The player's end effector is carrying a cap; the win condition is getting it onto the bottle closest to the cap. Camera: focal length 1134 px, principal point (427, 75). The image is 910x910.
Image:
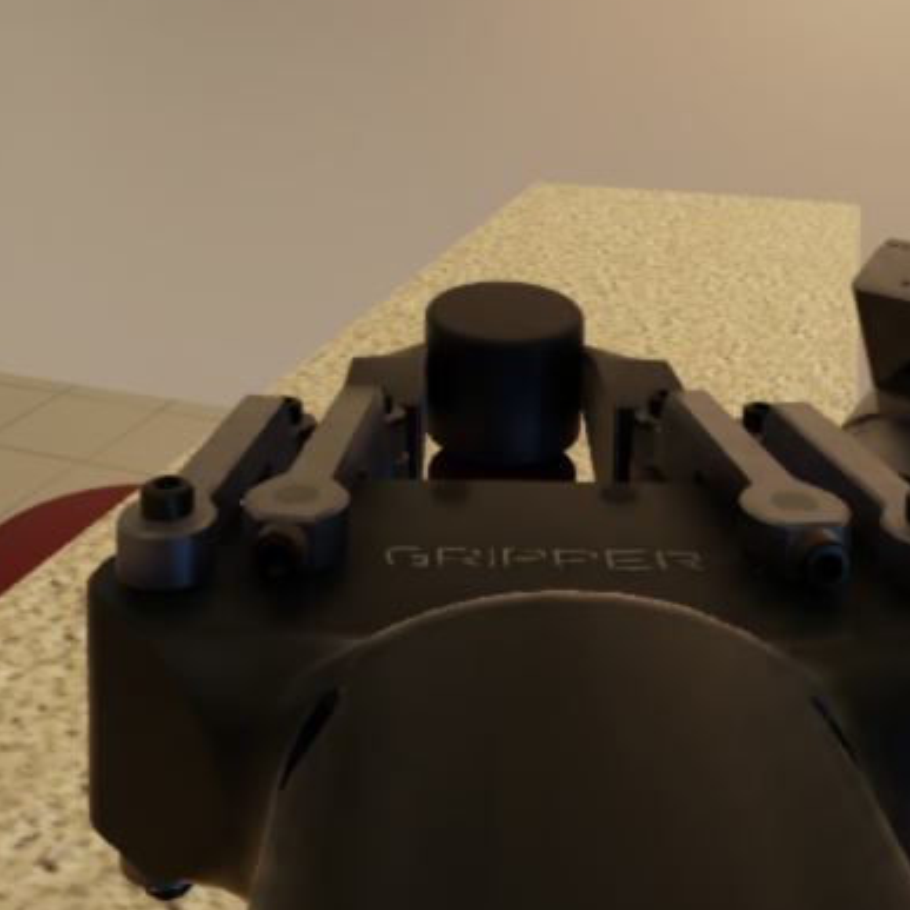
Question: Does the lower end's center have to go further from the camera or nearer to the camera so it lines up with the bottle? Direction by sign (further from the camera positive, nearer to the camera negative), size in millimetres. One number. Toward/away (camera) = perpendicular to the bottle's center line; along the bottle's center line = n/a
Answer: -12.1

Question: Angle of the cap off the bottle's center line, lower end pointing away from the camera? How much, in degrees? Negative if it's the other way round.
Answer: +5

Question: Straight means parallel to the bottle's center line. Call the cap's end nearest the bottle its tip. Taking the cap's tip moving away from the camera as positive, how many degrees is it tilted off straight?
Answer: 5°

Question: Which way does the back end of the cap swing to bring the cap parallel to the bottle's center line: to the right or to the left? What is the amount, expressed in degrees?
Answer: Left, 1 deg
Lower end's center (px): (501, 422)
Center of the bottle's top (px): (501, 465)
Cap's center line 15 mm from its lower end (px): (503, 352)
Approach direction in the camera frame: [0.01, 0.99, 0.12]
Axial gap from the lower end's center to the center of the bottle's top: 3.0 mm
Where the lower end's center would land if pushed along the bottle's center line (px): (502, 437)
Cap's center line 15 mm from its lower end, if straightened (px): (501, 349)
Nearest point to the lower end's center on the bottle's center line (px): (501, 450)
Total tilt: 5 deg
